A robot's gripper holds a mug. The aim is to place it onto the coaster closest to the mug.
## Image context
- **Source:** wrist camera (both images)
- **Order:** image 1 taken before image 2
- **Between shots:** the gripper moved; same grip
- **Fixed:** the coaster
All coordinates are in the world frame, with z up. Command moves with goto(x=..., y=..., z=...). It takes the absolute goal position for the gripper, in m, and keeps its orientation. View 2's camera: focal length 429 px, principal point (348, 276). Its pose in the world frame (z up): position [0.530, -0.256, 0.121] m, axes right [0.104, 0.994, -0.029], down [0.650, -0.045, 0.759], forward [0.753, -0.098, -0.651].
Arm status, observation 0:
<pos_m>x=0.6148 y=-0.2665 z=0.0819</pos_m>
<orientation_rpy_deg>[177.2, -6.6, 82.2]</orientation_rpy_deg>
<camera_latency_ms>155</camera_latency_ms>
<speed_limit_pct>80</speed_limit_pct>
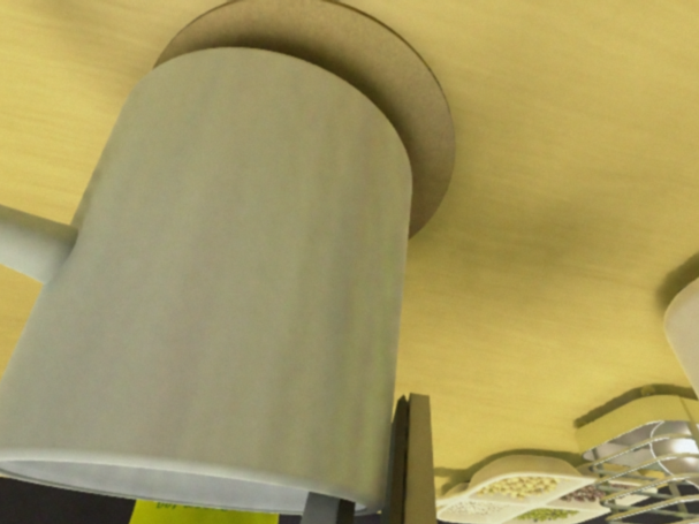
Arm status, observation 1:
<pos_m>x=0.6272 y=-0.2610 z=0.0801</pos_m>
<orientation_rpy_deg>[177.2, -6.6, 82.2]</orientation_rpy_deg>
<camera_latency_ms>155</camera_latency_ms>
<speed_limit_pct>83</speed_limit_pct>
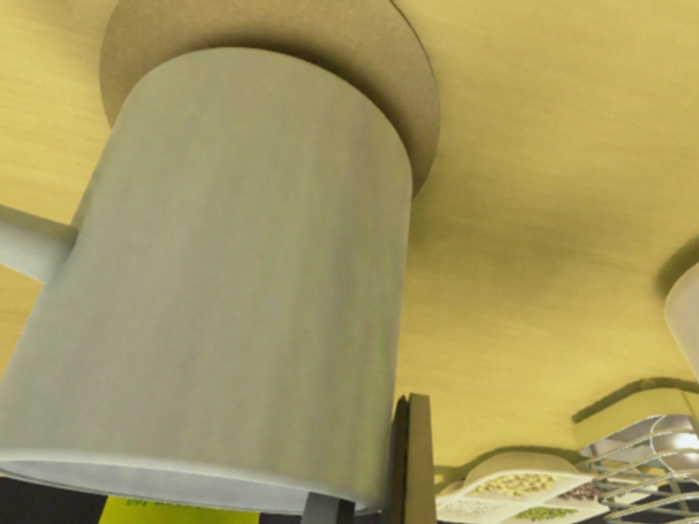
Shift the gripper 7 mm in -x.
goto(x=0.6202, y=-0.2610, z=0.0801)
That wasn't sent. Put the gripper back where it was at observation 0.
goto(x=0.6148, y=-0.2665, z=0.0819)
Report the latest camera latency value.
155 ms
